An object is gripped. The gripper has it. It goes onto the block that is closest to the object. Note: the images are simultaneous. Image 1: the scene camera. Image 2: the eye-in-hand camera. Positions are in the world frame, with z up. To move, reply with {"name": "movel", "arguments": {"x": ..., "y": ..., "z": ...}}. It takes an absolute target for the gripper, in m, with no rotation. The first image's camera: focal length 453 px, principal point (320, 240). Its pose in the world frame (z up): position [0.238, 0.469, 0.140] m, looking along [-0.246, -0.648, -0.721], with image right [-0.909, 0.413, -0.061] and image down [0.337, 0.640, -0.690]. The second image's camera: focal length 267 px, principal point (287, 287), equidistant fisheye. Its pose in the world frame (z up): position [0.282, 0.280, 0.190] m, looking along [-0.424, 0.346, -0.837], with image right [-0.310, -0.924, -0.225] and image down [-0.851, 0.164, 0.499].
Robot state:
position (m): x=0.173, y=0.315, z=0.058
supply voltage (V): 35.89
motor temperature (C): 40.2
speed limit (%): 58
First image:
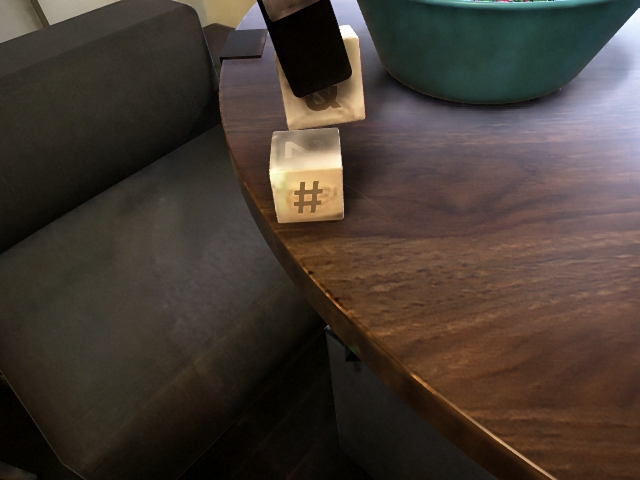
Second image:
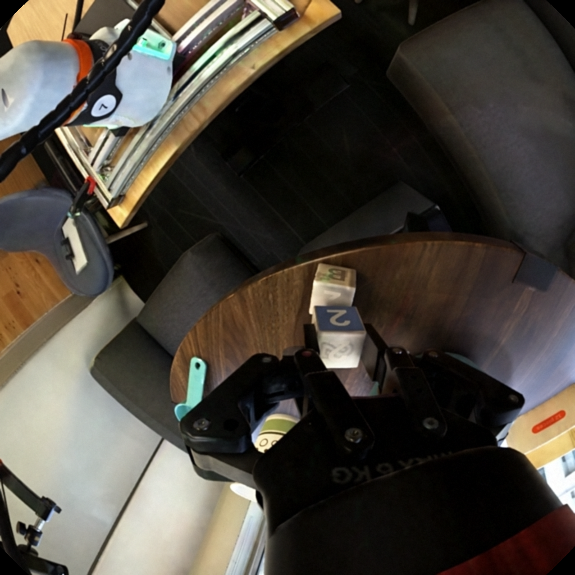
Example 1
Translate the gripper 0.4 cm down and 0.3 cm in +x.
{"name": "movel", "arguments": {"x": 0.176, "y": 0.315, "z": 0.054}}

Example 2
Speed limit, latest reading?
58%

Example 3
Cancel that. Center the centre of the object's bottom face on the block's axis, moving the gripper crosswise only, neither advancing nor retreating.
{"name": "movel", "arguments": {"x": 0.183, "y": 0.315, "z": 0.058}}
